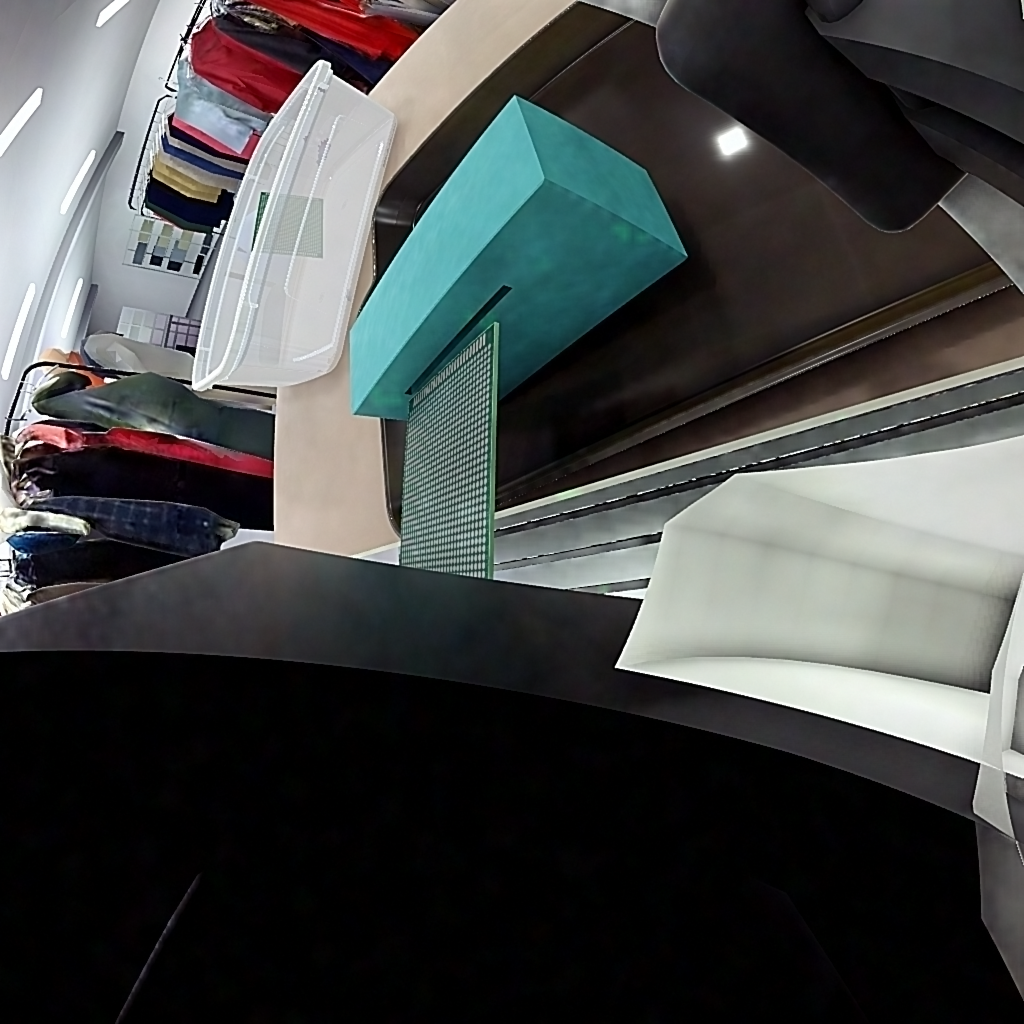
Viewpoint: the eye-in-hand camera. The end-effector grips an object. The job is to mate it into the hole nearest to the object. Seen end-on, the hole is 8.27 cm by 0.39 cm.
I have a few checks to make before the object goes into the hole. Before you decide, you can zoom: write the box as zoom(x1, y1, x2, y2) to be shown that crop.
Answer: zoom(240, 190, 680, 630)
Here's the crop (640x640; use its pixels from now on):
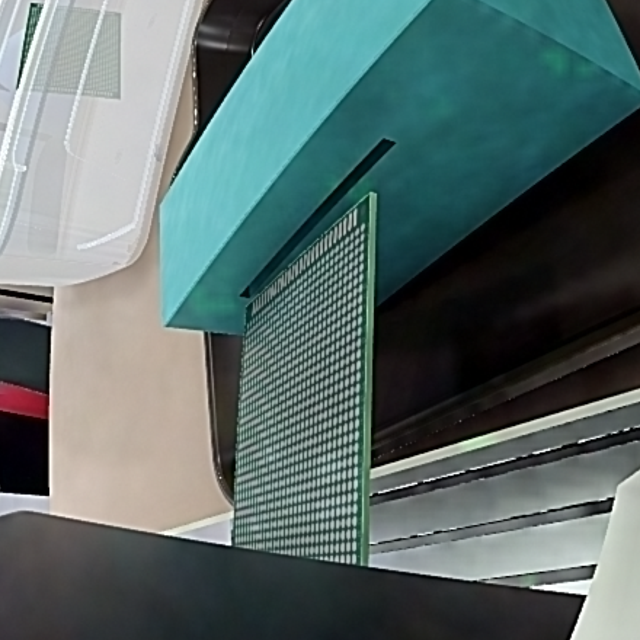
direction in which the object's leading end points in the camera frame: [0.01, -0.99, 0.17]
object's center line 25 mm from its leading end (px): [295, 343]

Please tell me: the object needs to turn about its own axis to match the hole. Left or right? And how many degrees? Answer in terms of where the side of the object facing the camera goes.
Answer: right, 3.9 degrees

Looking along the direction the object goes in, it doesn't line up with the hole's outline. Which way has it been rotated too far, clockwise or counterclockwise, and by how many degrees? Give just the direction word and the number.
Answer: counterclockwise 3.9
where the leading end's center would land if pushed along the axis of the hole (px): [297, 230]
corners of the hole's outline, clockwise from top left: [383, 138], [396, 142], [249, 298], [238, 296]

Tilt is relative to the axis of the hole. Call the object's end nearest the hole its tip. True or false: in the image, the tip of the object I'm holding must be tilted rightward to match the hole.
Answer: False

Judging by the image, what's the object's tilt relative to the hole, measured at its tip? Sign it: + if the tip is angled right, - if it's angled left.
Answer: 9.5°

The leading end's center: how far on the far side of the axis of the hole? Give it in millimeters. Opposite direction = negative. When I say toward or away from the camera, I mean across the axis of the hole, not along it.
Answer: 0.5
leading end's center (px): [300, 258]

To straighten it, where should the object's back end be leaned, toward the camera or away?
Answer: It should be leaned toward the camera.

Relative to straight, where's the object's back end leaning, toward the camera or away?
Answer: It's leaning away from the camera.
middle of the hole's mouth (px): [305, 228]
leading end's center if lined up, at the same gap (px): [309, 255]
